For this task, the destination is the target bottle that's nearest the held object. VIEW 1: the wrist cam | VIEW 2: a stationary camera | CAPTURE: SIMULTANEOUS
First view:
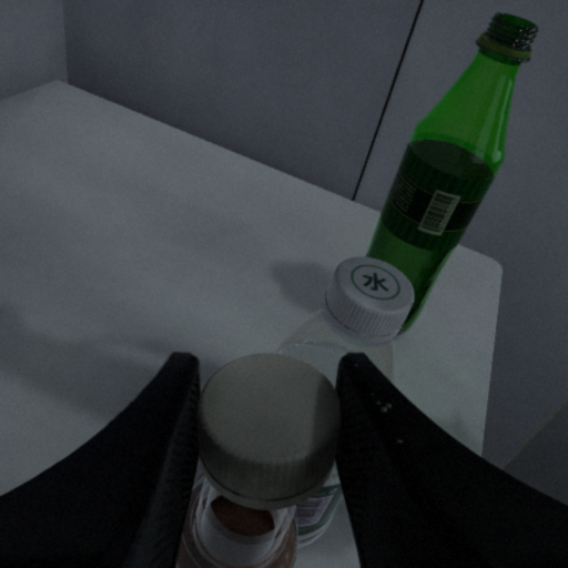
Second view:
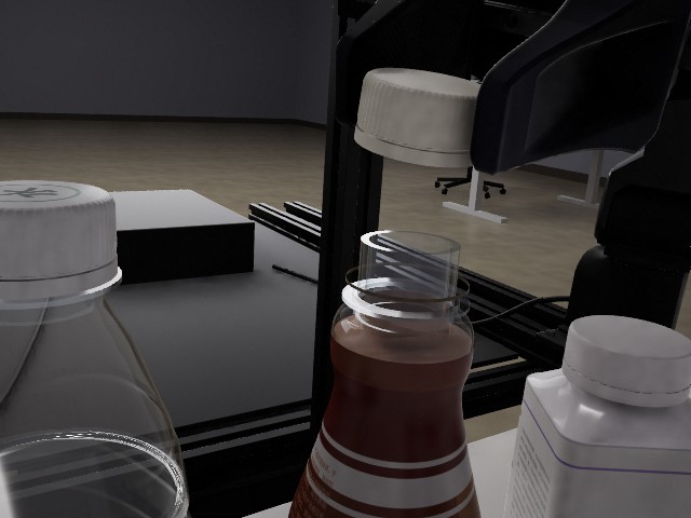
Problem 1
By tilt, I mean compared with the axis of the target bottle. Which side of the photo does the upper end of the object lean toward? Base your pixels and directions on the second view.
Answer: The right.
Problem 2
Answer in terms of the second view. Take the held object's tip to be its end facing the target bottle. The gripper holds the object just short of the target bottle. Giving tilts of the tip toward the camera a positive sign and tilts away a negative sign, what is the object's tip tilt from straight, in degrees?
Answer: -9°
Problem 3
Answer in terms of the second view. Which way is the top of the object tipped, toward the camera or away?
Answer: toward
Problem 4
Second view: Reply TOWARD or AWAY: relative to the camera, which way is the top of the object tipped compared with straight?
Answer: TOWARD
